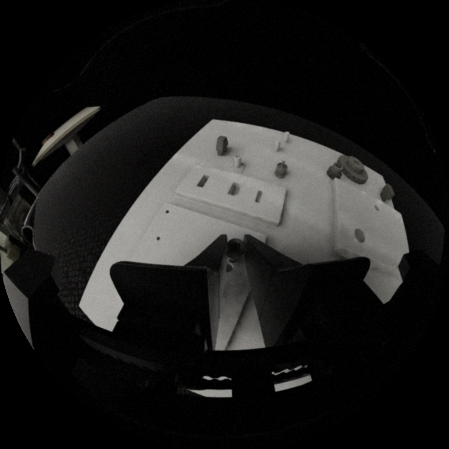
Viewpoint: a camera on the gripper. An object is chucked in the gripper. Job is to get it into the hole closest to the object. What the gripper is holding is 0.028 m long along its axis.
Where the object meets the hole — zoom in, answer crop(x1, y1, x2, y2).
crop(190, 220, 290, 320)
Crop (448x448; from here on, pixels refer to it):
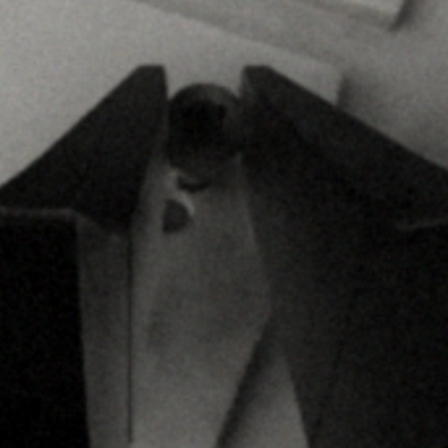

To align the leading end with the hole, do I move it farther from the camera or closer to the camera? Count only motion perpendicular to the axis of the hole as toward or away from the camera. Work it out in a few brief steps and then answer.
Leading end at x=191, y=172, hole at x=167, y=210
Gap along the axis ≈ 1.0 mm
Pushed straight in, it lands at x=191, y=173
Its miss has a component of 36.5 px farther from the camera
Scale that way ≈ 5.21 px/mm
Offset = 36.5 / 5.21 = 7.0 mm
Answer: closer

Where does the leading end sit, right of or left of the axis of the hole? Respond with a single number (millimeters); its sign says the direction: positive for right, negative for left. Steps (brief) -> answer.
Leading end at x=191, y=172, hole at x=167, y=210
Gap along the axis ≈ 1.0 mm
Pushed straight in, it lands at x=191, y=173
Its miss has a component of 23.0 px right
Scale that way ≈ 5.46 px/mm
Offset = 23.0 / 5.46 = 4.2 mm
Answer: 4.2

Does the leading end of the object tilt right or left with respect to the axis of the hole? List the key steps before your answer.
Leading end at x=191, y=172
20 mm back along its center line: x=200, y=139
If it were straight, that would be at x=193, y=134
The difference has a component of 7.6 px right
At about 6.36 px/mm, that's 7.6 / 6.36 = 1.2 mm
Its top leans asin(1.2 / 20) = 3° that way, so its leading end points left
Answer: left

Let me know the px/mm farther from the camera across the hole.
5.3

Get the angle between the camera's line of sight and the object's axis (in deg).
16

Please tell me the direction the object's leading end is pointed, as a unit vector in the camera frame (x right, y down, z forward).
[-0.03, 0.46, 0.89]
